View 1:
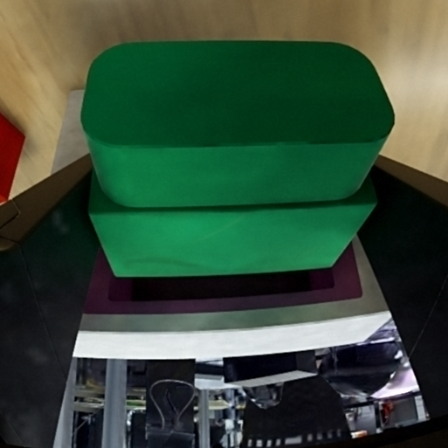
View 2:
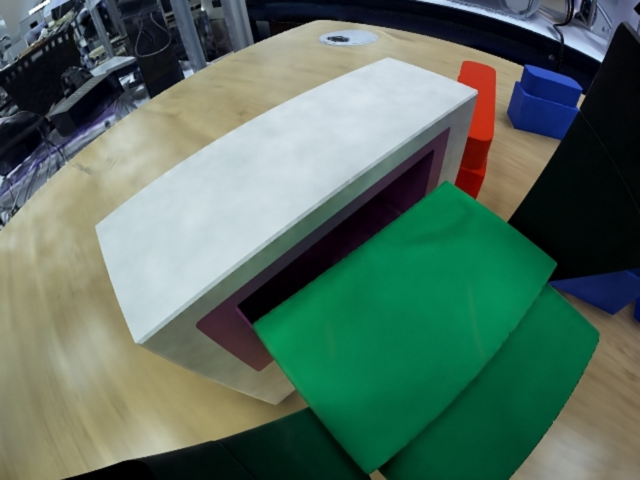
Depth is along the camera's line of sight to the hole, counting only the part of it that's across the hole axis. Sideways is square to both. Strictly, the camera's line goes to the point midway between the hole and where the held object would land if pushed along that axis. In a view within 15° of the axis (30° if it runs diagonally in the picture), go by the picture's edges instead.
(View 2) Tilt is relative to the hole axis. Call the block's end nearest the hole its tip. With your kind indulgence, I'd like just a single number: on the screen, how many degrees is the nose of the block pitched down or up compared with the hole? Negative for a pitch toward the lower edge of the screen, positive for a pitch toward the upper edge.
+4°
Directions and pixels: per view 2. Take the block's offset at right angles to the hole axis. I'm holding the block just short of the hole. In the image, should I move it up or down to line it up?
up
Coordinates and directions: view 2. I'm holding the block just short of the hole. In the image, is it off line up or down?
down
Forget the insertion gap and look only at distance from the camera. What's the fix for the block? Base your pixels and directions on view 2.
Move it toward the camera.
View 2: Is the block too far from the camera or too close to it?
Too far from the camera, by 2.7 mm.
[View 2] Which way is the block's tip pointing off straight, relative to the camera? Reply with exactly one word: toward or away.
away
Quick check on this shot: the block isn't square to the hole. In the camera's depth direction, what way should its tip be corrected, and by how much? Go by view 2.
Toward the camera, 4°
